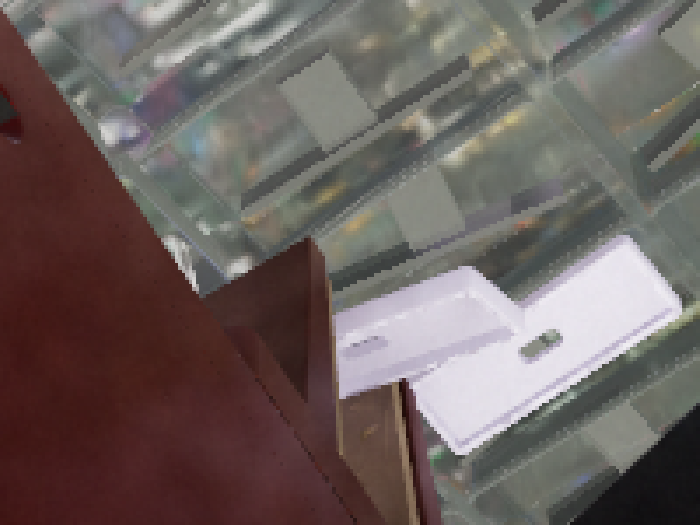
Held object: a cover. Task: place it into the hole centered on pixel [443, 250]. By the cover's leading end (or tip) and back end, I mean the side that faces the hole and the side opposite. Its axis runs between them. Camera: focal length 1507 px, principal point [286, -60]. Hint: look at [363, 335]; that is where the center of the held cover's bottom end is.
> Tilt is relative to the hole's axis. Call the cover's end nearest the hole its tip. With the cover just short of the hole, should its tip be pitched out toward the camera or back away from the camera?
Back away from the camera
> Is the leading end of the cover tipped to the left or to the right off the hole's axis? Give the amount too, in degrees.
Right, 8.7 degrees
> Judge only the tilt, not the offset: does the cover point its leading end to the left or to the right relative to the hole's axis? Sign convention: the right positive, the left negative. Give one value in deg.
8.7
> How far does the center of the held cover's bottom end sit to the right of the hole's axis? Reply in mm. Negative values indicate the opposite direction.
-11.2
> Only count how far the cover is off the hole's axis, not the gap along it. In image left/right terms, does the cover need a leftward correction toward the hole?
No
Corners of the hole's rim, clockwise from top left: [257, 285], [533, 99], [629, 215], [360, 389]
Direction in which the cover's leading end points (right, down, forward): [0.03, -0.71, 0.71]
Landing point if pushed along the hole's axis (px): [351, 259]
